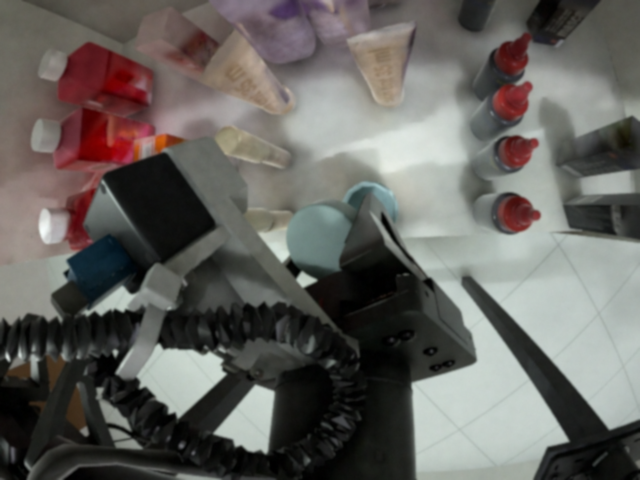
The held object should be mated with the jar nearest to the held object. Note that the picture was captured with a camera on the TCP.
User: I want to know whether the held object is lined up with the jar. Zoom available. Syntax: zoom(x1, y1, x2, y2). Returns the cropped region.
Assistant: zoom(240, 140, 420, 320)
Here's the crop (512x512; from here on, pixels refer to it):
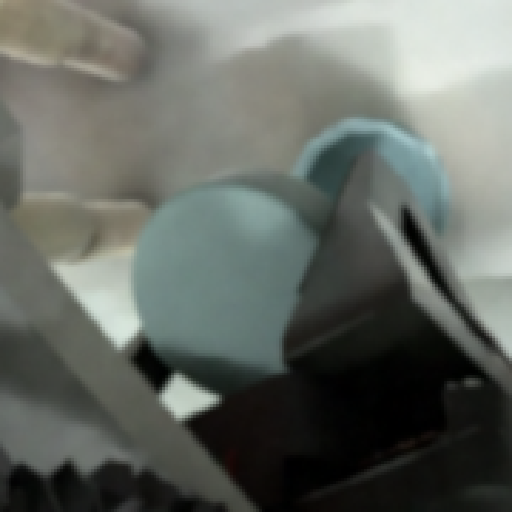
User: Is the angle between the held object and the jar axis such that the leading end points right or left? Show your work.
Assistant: Leading end at [263, 272]
10 mm back along its center line: [243, 288]
If it were straight, that would be at [252, 277]
The difference has a component of 9.4 px left
At about 5.33 px/mm, that's 9.4 / 5.33 = 1.8 mm
Its rear end leans asin(1.8 / 10) = 10° that way, so its leading end points right
=> Right
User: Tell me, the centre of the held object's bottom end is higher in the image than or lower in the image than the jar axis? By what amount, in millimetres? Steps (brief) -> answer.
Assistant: Leading end at [263, 272], jar at [363, 199]
Gap along the axis ≈ 34.3 mm
Pushed straight on, it lands at [293, 259]
Its miss has a component of 61.1 px toward the bottom of the picture
Scale that way ≈ 4.35 px/mm
Offset = 61.1 / 4.35 = 14.0 mm
=> Lower, 14.0 mm
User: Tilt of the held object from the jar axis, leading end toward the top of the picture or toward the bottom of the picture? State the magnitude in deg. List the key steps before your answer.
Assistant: Leading end at [263, 272]
10 mm back along its center line: [243, 288]
If it were straight, that would be at [252, 277]
The difference has a component of 11.2 px toward the bottom of the picture
At about 5.43 px/mm, that's 11.2 / 5.43 = 2.1 mm
Its rear end leans asin(2.1 / 10) = 12° that way, so its leading end points toward the top of the picture
=> Up, 12°
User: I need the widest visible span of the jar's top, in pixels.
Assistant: 157 px
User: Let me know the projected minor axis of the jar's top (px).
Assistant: 153 px
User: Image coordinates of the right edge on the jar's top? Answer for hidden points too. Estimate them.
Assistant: [442, 200]
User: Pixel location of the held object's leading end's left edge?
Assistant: [167, 264]
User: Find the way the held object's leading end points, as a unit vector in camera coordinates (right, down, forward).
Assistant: [0.41, -0.30, 0.86]
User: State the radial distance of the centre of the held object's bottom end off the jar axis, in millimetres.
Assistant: 21.5 mm
